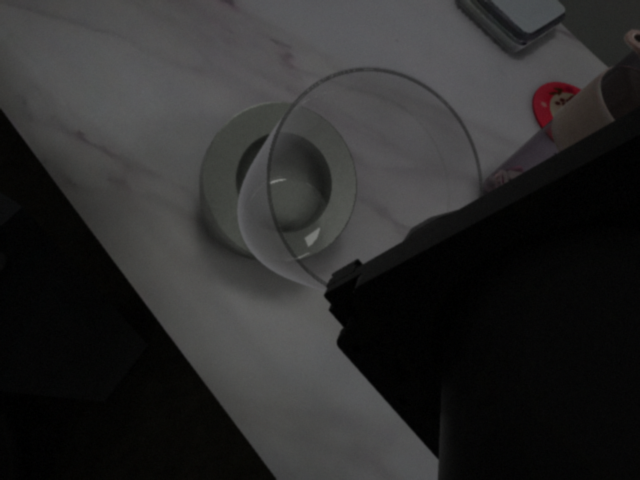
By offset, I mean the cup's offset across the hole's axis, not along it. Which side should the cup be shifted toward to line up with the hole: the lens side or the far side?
the far side
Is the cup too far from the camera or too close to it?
Too close to the camera, by 7.3 mm.
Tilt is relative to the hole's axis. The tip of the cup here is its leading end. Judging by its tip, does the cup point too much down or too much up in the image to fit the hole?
down
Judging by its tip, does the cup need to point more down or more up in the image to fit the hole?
up
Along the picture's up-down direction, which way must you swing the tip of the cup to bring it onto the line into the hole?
Upward
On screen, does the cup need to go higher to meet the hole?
Yes
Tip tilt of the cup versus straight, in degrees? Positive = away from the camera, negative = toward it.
+4°
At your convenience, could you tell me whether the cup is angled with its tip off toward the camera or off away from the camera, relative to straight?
Away
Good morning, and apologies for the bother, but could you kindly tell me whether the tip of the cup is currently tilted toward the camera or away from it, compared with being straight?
Away
